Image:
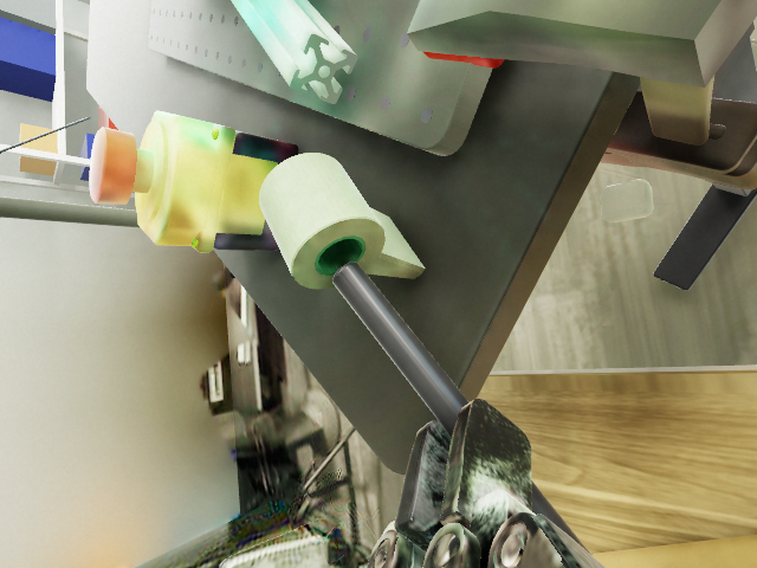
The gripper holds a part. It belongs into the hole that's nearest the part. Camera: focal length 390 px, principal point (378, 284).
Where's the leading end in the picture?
(343, 270)

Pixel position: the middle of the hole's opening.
(340, 256)

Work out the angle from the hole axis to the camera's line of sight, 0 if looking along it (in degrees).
55°

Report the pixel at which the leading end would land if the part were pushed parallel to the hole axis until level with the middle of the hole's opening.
(340, 264)

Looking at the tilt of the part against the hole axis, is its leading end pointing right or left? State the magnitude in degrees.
Left, 8°

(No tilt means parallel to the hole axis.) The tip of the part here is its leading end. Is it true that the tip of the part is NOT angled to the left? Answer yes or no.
no

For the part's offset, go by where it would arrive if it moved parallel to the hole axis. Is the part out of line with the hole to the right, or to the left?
left

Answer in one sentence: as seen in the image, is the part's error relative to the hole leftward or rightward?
Its error is leftward.

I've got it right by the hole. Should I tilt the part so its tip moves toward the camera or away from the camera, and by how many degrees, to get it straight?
Tip away from the camera, 13°

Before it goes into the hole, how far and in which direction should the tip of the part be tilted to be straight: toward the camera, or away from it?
13° away from the camera

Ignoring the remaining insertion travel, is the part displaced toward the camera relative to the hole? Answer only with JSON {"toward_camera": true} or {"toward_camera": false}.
{"toward_camera": false}

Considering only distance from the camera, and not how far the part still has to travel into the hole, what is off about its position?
It is too far from the camera
